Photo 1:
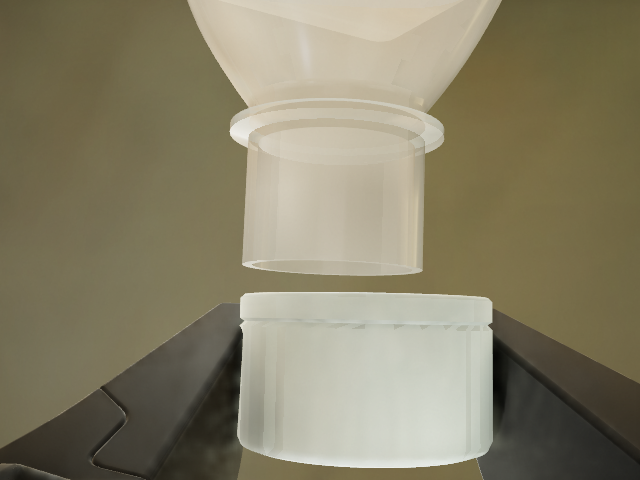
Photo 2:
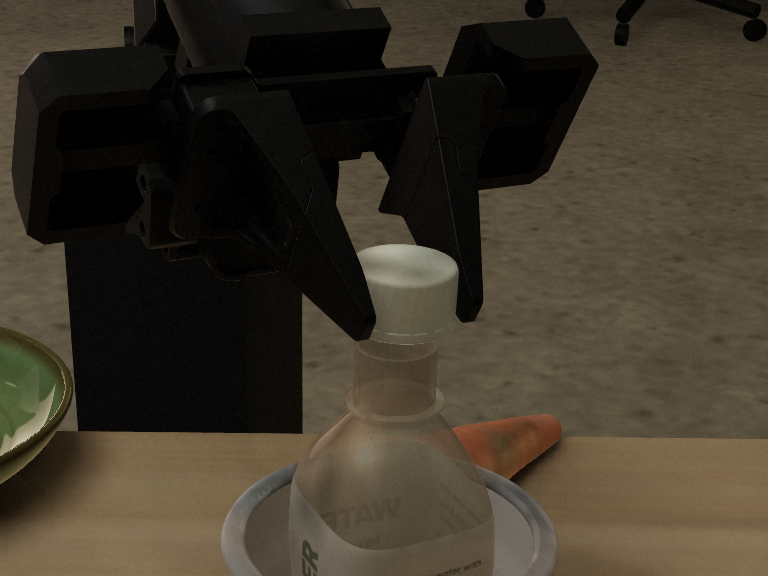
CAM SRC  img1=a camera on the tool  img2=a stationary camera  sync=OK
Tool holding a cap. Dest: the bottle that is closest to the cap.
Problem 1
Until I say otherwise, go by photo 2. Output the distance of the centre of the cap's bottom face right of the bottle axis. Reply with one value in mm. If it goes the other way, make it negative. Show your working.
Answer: Leading end at (400, 321), bottle at (396, 343)
Gap along the axis ≈ 4.0 mm
Pushed straight on, it lands at (400, 333)
Its miss has a component of 3.9 px right
Scale that way ≈ 3.36 px/mm
Offset = 3.9 / 3.36 = 1.2 mm
Answer: +1.2
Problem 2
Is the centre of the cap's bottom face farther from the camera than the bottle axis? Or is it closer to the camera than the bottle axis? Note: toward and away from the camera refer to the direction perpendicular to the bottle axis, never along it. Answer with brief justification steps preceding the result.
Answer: Photo 2: leading end at (400, 321), bottle at (396, 343)
Photo 1: leading end at (365, 296), bottle at (332, 268)
Let g be the gap along the axis, d the offset away from photo 2's camera, and s the offset to the right in photo 2
s ≈ 1.2 mm
In photo 2 it looks 6.4 mm out along the axis: 0.9 g + 0.43 d = 6.4
In photo 1 it looks 3.5 mm out along the axis: 1.0 g - 0.08 d + 0.05 s = 3.5
Solving: g = 4.0 mm, d = 6.6 mm
Answer: farther
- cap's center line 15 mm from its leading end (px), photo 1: (363, 413)
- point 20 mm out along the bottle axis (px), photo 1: (326, 416)
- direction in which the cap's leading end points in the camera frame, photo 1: [0.02, -0.99, 0.10]
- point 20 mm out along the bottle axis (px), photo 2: (397, 280)
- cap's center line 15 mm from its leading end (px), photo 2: (403, 275)
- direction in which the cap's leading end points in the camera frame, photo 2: [-0.05, 0.92, 0.40]
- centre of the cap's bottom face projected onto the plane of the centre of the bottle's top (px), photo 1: (366, 266)
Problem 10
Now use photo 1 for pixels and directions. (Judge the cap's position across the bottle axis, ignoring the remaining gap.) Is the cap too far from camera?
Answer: No
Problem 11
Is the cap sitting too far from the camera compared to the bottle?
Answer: No
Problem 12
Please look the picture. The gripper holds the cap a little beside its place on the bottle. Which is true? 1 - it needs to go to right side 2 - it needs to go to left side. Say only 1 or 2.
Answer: 2
